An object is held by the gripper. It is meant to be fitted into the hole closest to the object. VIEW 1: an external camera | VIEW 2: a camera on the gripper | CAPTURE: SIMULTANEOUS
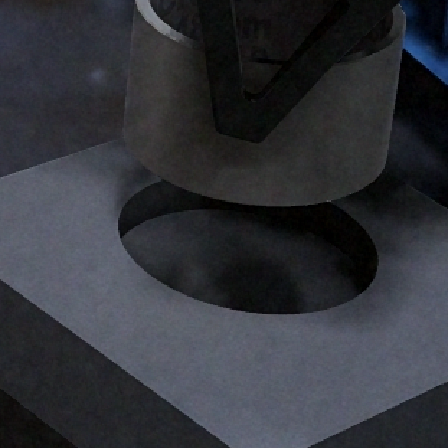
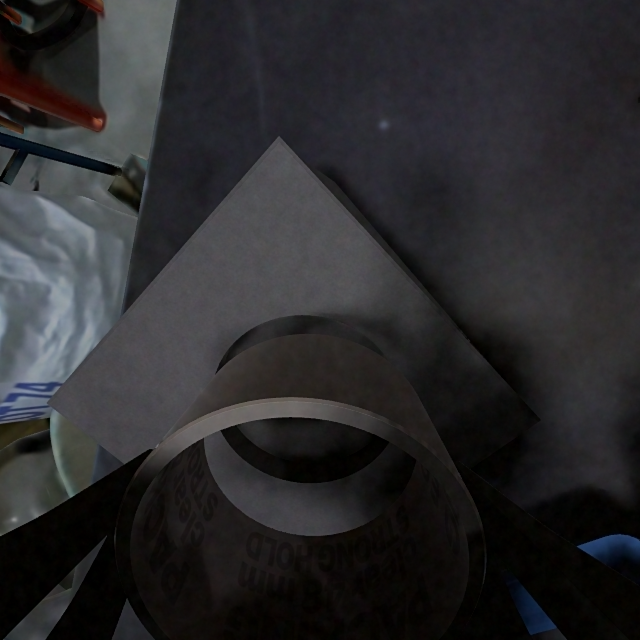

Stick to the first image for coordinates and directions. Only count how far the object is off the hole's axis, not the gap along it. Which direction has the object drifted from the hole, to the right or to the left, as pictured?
It has drifted to the left.
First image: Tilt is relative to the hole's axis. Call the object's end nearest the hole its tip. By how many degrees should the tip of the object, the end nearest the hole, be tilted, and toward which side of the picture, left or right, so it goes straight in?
3.5° to the left
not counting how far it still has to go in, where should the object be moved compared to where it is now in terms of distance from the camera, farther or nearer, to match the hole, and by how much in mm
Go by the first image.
nearer, 4.5 mm
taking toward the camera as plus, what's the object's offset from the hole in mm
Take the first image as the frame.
-4.5 mm
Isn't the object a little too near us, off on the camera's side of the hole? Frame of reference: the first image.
No
